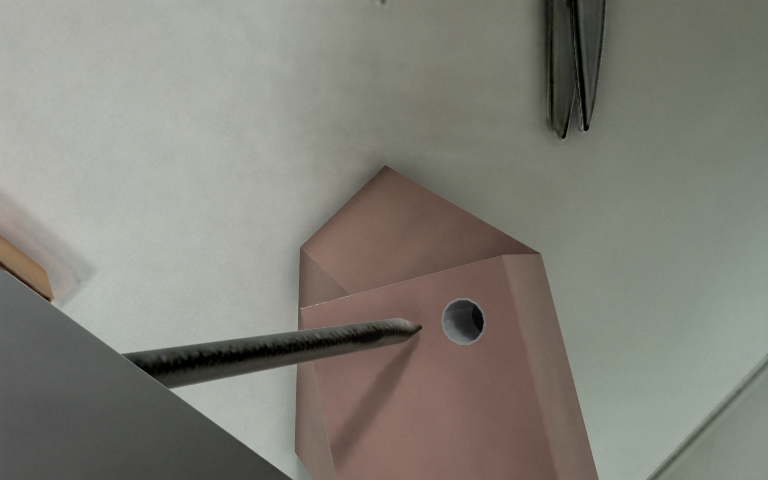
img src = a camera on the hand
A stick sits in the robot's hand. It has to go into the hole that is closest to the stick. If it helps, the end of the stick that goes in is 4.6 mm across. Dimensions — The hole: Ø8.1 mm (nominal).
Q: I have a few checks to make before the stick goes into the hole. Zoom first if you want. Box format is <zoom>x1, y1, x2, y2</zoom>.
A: <zoom>350, 260, 530, 440</zoom>
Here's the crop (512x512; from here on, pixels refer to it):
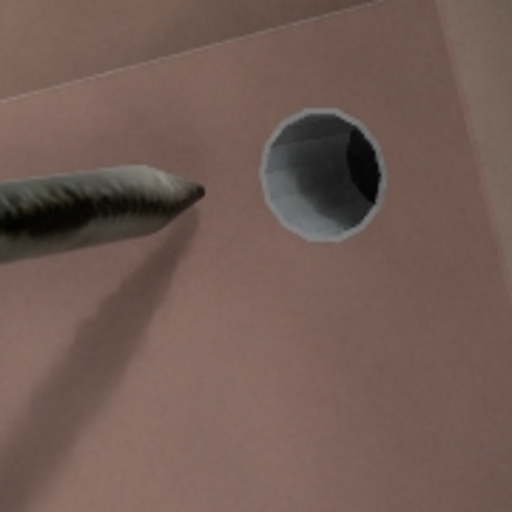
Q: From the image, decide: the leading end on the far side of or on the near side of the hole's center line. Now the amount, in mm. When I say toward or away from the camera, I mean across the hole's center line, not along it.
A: Far side, 8.0 mm
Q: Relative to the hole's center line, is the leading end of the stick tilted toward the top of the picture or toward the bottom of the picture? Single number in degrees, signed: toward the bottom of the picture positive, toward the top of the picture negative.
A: 1.3
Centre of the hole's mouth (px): [322, 174]
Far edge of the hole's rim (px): [267, 187]
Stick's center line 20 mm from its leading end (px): [47, 216]
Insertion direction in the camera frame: [0.48, 0.01, 0.88]
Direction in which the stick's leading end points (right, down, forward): [0.48, 0.03, 0.88]
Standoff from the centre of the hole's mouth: 2.0 mm
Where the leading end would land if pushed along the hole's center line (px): [211, 188]
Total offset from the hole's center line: 8.1 mm
